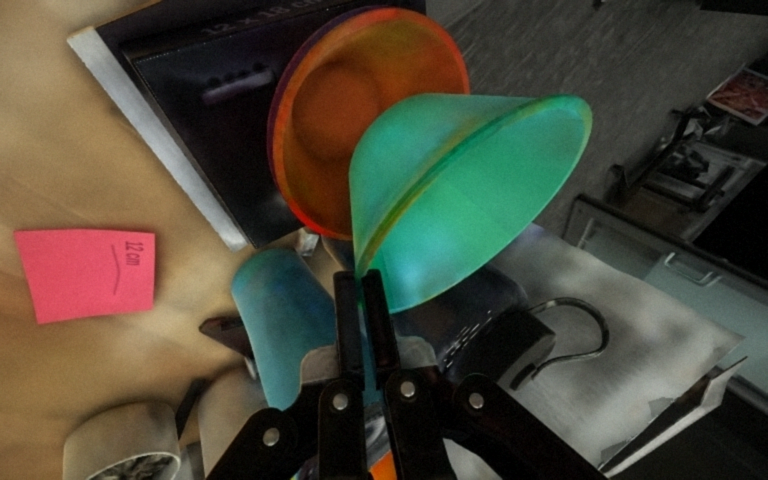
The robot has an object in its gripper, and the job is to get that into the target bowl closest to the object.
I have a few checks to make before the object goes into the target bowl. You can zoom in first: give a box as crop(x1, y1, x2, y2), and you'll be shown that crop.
crop(110, 0, 530, 420)
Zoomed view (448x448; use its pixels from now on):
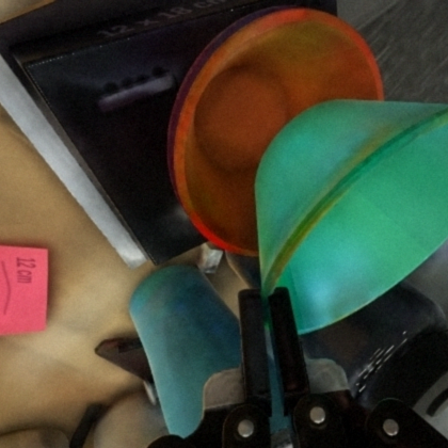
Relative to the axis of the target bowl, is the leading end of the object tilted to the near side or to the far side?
Near side
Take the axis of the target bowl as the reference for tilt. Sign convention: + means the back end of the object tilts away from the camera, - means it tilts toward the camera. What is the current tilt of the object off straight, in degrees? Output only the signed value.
+10
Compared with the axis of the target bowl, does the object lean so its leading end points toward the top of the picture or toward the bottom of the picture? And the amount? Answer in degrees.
11 deg up
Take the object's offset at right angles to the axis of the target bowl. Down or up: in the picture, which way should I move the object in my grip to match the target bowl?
down
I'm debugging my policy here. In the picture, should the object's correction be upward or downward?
Downward
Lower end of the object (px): (311, 161)
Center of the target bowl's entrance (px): (294, 154)
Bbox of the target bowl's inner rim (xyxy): [185, 22, 378, 249]
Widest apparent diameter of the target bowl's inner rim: 237 px
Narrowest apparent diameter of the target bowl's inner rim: 179 px
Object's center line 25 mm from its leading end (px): (343, 195)
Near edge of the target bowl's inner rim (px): (200, 95)
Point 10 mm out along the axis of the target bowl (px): (306, 162)
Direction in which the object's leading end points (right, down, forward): [-0.54, -0.71, 0.45]
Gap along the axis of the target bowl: 13.3 mm
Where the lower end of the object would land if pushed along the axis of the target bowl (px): (296, 151)
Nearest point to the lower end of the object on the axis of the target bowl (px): (310, 164)
